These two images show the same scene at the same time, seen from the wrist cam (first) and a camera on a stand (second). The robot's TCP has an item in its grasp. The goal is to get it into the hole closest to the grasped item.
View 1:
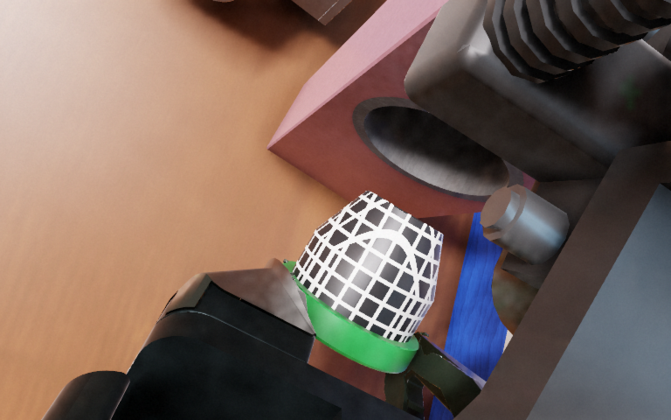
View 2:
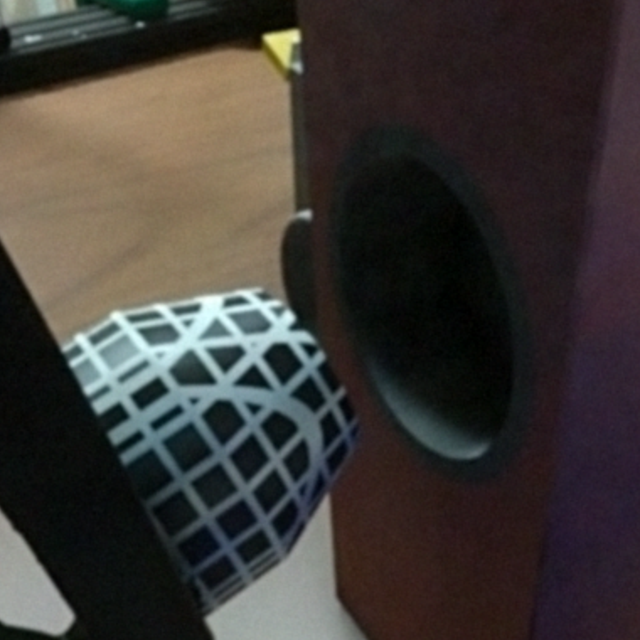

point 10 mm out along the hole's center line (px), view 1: (418, 184)
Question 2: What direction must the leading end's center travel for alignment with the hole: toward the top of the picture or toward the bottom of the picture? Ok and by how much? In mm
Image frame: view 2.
2.5 mm up
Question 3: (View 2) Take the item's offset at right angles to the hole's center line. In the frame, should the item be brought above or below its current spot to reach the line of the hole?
Above
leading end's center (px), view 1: (405, 211)
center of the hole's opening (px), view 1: (433, 154)
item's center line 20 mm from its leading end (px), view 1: (369, 272)
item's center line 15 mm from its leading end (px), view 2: (213, 429)
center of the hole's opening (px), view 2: (414, 311)
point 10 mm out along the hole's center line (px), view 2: (354, 331)
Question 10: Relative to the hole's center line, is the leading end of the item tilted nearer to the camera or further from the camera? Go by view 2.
nearer
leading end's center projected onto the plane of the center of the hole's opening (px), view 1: (432, 158)
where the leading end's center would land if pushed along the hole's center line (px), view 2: (419, 329)
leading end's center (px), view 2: (306, 366)
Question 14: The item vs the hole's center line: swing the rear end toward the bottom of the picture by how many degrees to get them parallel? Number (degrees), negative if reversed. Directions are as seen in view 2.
-15
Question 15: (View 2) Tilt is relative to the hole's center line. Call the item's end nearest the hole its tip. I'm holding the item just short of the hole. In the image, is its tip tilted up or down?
Up
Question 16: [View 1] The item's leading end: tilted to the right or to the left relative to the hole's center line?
right
